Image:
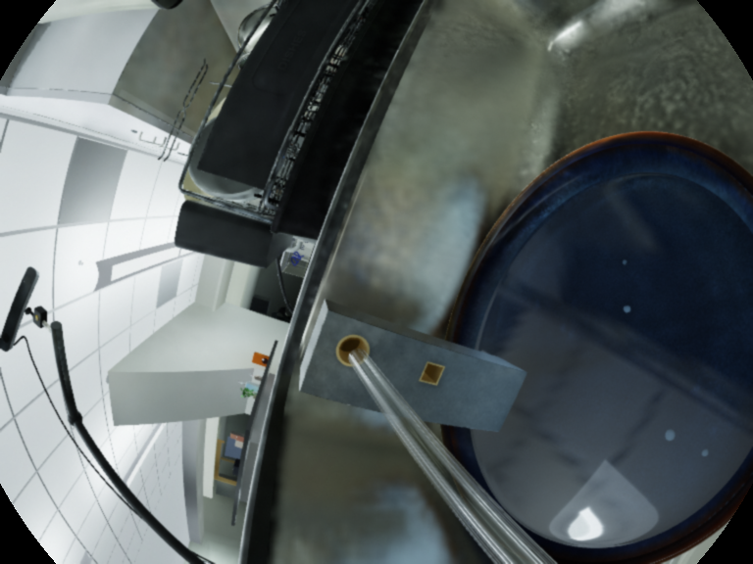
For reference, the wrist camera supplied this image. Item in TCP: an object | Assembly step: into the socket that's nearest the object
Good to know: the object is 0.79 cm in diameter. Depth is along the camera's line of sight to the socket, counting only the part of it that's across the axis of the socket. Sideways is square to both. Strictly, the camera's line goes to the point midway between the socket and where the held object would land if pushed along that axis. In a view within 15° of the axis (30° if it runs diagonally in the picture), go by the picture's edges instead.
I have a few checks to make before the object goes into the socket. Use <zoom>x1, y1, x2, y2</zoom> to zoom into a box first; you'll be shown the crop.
<zoom>290, 290, 390, 390</zoom>
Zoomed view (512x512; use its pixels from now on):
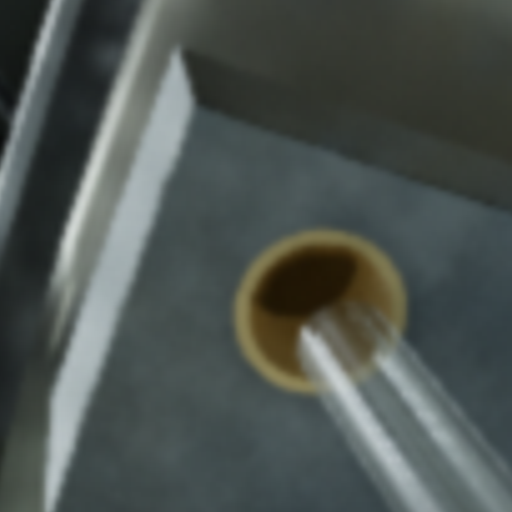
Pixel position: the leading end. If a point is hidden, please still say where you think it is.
(344, 344)
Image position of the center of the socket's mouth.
(321, 313)
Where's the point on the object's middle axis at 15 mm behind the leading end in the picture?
(402, 425)
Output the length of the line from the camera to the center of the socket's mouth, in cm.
12.4 cm
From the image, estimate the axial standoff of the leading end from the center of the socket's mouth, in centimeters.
0.07
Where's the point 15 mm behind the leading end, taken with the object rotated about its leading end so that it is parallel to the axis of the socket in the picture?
(377, 412)
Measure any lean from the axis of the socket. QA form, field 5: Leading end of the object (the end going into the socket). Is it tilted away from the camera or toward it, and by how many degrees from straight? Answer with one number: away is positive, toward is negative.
-7.3°
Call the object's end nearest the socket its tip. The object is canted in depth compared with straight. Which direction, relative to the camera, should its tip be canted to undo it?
Away from the camera
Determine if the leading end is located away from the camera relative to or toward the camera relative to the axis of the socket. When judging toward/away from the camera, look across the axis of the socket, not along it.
away
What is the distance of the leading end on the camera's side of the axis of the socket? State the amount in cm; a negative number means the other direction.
-0.30
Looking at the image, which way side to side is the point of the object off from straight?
Left
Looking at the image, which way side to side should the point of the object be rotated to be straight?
Right
